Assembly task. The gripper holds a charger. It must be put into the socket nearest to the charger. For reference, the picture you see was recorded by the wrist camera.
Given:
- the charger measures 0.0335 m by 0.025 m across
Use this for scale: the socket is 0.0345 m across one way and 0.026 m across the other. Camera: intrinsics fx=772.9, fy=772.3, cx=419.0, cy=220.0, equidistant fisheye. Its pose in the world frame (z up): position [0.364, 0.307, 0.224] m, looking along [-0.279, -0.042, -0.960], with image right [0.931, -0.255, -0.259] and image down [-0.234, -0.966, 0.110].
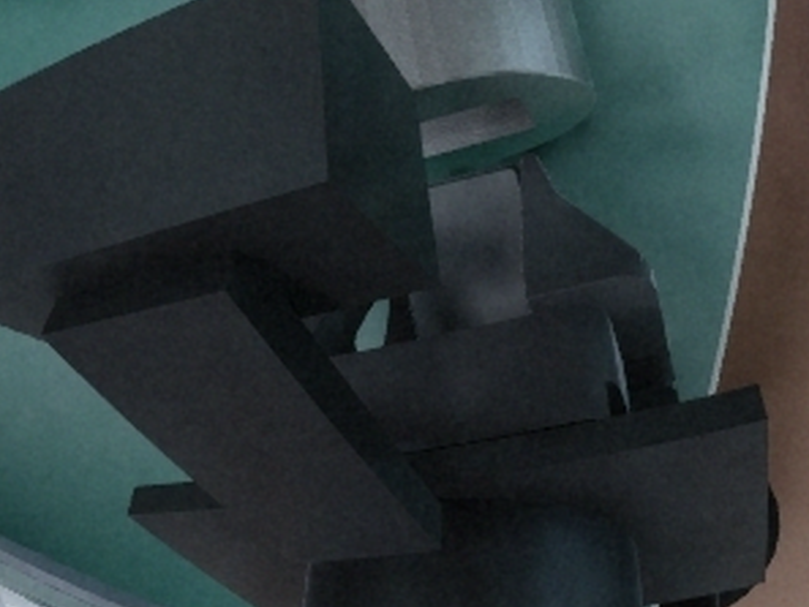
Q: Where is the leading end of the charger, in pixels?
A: (460, 179)

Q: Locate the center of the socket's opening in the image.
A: (458, 131)

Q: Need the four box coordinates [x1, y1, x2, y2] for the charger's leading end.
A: [382, 161, 531, 194]

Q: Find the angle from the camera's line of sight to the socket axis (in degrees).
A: 72.3

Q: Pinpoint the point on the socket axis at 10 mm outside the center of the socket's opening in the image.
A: (466, 172)

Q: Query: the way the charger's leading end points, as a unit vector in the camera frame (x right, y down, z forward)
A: [-0.22, -0.98, 0.03]

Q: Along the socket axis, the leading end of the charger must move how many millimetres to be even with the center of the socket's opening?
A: 7.8 mm

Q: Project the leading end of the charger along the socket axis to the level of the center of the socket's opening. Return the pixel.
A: (454, 150)

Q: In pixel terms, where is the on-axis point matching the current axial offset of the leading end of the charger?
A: (464, 163)

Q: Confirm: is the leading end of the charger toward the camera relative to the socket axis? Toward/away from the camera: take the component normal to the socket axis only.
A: No

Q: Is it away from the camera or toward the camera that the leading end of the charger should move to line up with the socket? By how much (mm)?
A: 14.3 mm toward

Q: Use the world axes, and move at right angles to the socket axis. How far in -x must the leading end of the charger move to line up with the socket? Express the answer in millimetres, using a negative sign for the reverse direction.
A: -4.9

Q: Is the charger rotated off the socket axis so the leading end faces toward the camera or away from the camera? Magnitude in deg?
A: 10.0 degrees toward

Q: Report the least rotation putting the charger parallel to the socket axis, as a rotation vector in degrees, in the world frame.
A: [-10, 0, 1]

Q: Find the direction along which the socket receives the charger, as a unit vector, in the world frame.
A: [0.00, 0.97, -0.26]

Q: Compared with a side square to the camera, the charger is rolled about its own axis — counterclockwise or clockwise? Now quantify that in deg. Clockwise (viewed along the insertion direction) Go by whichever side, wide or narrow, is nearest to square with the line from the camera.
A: 12.0 degrees counterclockwise

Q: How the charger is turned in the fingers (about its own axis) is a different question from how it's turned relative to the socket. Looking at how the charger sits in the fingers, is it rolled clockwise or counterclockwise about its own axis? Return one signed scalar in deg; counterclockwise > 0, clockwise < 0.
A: +0.3
